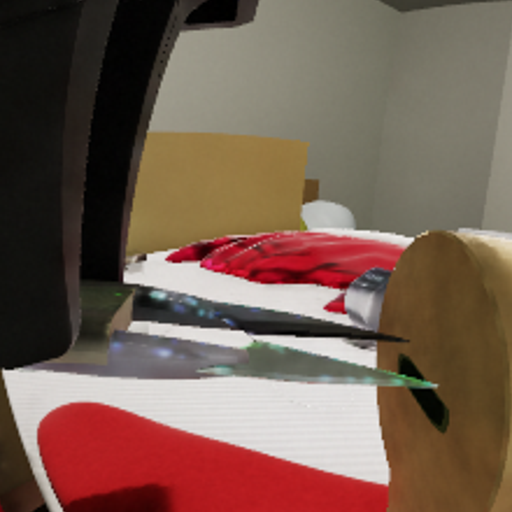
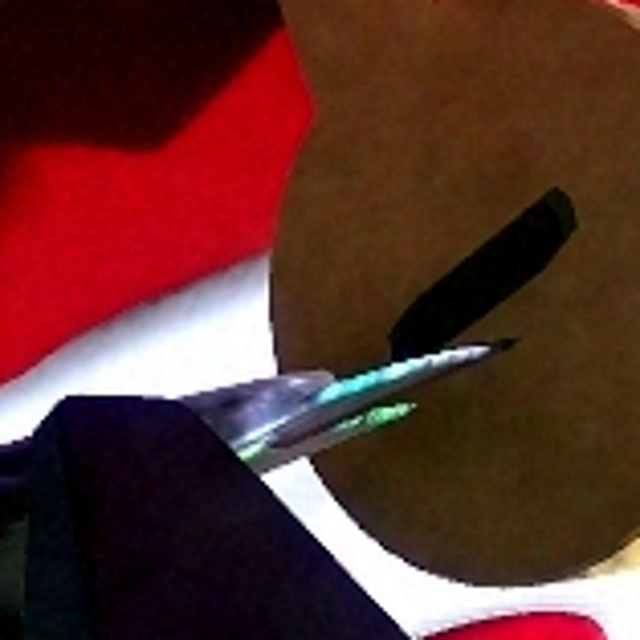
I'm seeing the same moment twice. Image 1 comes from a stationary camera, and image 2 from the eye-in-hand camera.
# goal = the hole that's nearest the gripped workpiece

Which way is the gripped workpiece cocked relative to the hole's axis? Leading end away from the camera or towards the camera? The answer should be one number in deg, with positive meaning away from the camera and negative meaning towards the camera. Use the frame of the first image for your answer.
8

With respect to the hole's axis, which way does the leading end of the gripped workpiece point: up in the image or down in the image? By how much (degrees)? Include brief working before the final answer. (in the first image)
Leading end at (429, 363)
50 mm back along its center line: (107, 323)
If it were straight, that would be at (116, 384)
The difference has a component of 57.4 px up in the image
At about 7.13 px/mm, that's 57.4 / 7.13 = 8.1 mm
Its tail end leans asin(8.1 / 50) = 9° that way, so its leading end points down in the image
Final answer: 9° down

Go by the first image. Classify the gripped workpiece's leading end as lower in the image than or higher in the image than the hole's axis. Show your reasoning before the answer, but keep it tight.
Leading end at (429, 363), hole at (419, 388)
Gap along the axis ≈ 0.9 mm
Pushed straight in, it lands at (434, 363)
Its miss has a component of 24.4 px up in the image
Scale that way ≈ 5.73 px/mm
Offset = 24.4 / 5.73 = 4.3 mm
Final answer: Higher

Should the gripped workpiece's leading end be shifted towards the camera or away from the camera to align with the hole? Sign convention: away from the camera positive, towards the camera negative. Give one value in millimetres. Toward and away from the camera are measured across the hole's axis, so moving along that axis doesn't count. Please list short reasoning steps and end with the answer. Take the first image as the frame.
The first image: leading end at (429, 363), hole at (419, 388)
The second image: leading end at (474, 369), hole at (478, 284)
Let g be the gap along the axis, d the offset away from the first image's camera, and s the offset downward in the first image
s ≈ -4.3 mm
In the first image it looks -1.8 mm out along the axis: 0.93 g + 0.38 d + 0.01 s = -1.8
In the second image it looks 8.0 mm across the axis (down is positive): -0.91 d - 0.43 s = 8.0
Solving: g = 0.9 mm, d = -6.8 mm
Final answer: 6.8
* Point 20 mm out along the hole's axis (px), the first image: (309, 395)
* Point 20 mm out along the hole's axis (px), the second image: (333, 273)
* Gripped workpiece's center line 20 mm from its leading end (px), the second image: (344, 414)
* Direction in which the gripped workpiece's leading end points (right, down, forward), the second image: [0.62, -0.17, 0.76]
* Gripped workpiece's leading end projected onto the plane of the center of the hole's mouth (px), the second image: (480, 369)
